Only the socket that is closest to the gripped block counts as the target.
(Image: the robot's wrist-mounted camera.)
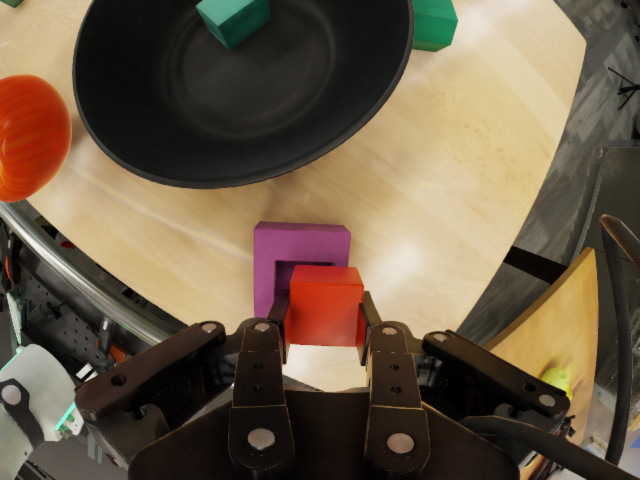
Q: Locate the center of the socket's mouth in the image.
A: [303, 289]
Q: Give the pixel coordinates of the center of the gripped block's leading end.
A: [324, 294]
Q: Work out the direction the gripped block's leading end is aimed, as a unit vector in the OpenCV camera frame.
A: [0.01, -0.21, 0.98]
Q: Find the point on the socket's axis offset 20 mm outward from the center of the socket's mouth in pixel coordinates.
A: [304, 305]
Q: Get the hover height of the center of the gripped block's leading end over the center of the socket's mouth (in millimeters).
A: 7
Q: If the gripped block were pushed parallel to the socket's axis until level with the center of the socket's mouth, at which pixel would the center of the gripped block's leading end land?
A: [323, 289]
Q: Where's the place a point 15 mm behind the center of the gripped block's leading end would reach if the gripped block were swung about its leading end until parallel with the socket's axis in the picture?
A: [327, 306]
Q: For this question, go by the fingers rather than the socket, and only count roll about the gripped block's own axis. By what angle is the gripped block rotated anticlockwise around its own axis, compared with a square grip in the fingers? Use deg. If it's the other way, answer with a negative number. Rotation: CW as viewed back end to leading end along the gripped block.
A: 0
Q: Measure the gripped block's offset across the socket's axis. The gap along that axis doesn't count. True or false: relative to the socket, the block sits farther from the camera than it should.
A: True
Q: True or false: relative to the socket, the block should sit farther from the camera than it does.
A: False
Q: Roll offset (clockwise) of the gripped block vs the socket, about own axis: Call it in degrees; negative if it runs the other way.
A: -1
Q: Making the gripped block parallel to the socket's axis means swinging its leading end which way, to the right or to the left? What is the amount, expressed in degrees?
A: 5° left
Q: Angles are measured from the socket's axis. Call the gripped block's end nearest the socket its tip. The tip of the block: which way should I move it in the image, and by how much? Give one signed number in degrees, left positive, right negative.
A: 5°
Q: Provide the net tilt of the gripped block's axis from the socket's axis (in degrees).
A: 5
